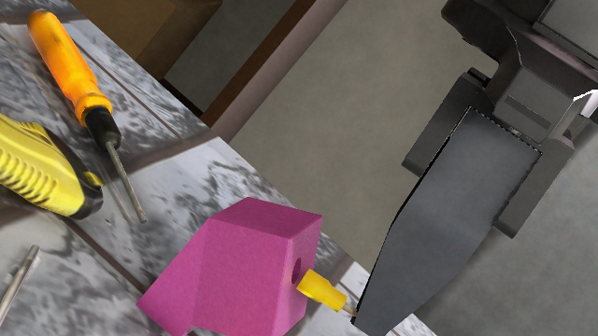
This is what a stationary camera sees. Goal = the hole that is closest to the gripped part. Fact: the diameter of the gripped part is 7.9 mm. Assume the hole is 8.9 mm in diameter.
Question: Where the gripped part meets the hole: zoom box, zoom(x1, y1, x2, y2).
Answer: zoom(260, 206, 390, 336)
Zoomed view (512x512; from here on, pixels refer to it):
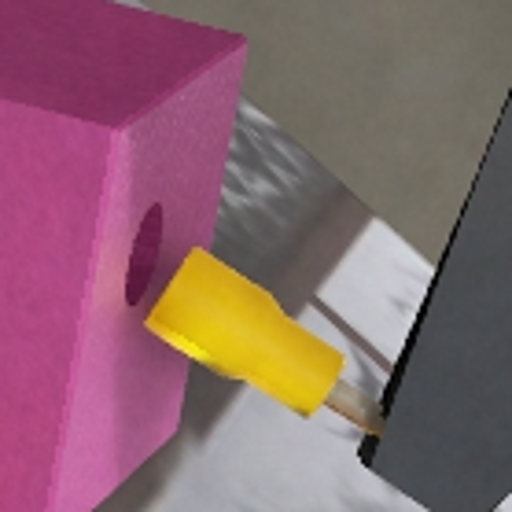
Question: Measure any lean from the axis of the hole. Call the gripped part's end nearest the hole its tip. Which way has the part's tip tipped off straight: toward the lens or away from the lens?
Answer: Toward the lens, by 13.8°.
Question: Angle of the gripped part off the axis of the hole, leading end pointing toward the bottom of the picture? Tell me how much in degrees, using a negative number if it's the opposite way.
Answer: -18.1
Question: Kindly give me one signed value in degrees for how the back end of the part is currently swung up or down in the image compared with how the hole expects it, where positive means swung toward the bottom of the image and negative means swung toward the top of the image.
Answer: +18.1°
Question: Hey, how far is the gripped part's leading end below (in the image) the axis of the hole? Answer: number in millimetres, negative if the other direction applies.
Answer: +1.9
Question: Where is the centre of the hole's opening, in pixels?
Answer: (144, 254)
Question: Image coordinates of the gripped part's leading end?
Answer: (169, 285)
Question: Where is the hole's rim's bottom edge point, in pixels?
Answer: (130, 307)
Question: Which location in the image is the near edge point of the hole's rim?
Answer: (131, 251)
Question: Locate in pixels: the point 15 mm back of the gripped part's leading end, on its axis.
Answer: (320, 384)
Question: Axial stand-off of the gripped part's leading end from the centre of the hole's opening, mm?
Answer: 2.7 mm
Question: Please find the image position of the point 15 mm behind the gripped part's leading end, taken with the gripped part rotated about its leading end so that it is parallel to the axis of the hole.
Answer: (340, 331)
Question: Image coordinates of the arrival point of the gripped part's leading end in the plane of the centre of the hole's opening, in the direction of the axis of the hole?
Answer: (138, 276)
